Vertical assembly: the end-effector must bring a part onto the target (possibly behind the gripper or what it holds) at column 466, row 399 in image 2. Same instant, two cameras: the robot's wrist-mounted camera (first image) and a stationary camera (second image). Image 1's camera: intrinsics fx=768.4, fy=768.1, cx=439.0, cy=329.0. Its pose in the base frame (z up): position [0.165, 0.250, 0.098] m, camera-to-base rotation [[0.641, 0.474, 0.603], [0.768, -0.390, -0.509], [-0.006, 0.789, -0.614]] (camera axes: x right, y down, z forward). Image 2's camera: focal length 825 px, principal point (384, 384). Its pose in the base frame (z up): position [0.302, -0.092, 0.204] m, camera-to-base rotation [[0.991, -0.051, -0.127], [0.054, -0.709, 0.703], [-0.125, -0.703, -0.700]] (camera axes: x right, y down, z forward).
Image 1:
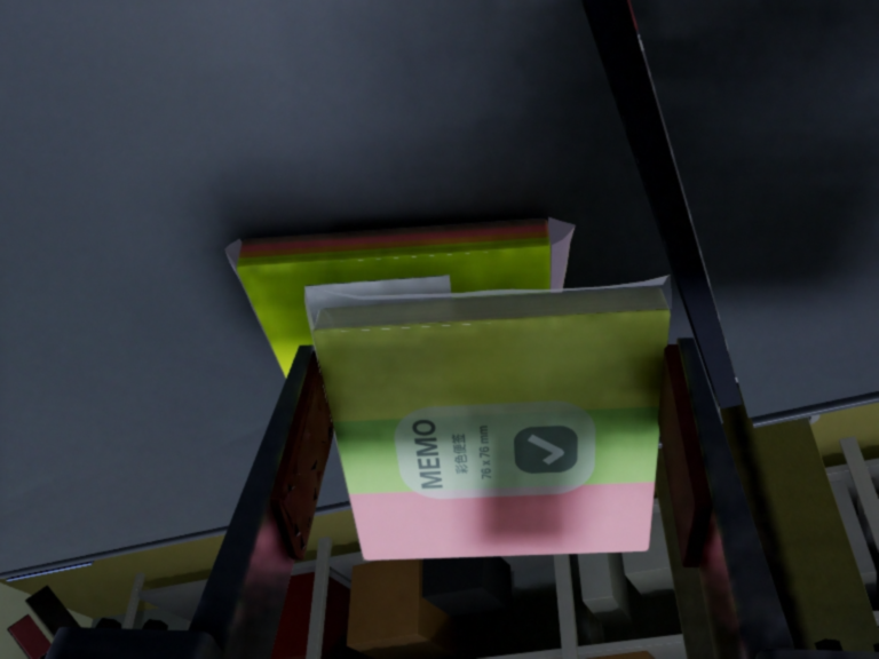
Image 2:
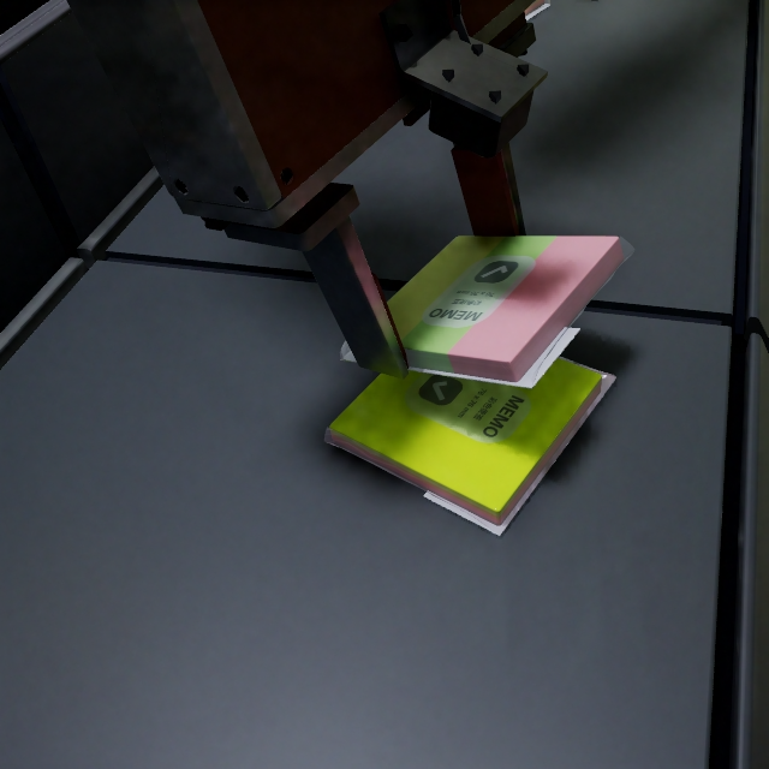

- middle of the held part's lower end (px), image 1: (493, 424)
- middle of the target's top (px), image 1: (411, 351)
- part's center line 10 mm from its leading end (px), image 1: (494, 452)
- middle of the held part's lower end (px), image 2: (486, 312)
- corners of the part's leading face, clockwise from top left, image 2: (341, 362), (454, 254), (641, 259), (531, 392)
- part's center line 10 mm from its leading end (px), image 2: (478, 290)
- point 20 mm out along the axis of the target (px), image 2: (463, 362)
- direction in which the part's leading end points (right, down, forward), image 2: [0.36, 0.78, 0.51]
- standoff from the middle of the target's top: 26.8 mm
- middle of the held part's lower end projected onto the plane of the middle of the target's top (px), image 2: (489, 362)
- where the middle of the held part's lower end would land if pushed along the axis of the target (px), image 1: (489, 340)

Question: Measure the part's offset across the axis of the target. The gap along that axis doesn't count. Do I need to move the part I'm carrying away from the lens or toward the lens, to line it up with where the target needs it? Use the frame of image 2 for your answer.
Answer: I need to move it toward the lens.

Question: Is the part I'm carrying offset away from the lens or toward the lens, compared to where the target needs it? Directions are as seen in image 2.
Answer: It's offset away from the lens.

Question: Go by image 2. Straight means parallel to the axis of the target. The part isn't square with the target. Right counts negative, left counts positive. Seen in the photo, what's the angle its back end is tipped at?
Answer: 14°

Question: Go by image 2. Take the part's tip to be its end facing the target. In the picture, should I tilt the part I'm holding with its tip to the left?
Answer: Yes

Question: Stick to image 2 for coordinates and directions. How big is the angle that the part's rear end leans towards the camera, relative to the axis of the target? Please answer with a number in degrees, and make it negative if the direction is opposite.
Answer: -10

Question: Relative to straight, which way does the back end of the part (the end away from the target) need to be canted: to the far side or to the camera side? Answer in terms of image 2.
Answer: Camera side
